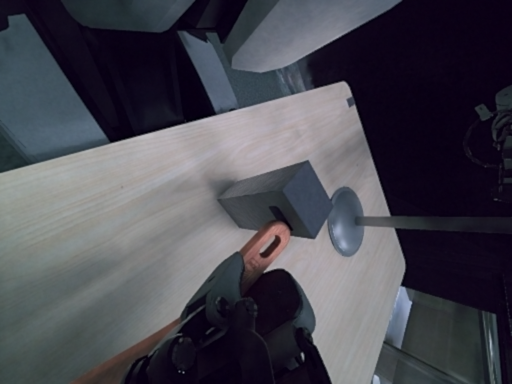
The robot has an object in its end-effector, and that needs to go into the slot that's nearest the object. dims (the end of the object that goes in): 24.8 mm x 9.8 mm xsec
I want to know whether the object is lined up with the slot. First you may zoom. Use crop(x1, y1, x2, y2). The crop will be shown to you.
crop(230, 180, 330, 280)
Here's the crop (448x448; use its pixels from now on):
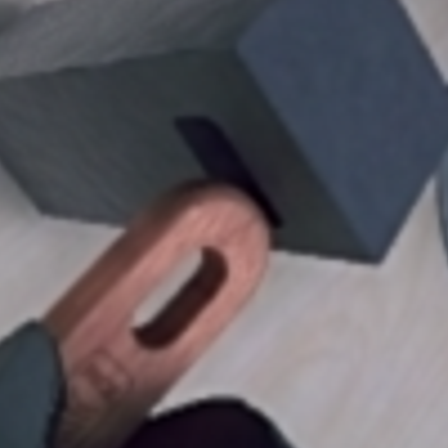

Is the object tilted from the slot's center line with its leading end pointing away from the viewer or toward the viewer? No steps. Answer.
toward

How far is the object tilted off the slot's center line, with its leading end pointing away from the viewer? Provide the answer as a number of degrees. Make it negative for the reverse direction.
-17

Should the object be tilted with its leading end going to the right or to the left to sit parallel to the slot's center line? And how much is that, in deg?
6 degrees left

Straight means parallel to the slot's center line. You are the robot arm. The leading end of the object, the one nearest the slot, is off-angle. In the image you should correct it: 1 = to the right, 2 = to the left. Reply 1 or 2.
2
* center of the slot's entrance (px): [227, 172]
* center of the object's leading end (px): [247, 200]
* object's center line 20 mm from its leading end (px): [169, 283]
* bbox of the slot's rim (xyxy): [173, 115, 284, 228]
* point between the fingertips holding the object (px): [59, 375]
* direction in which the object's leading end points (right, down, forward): [0.71, -0.68, 0.21]
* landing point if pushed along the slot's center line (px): [252, 193]
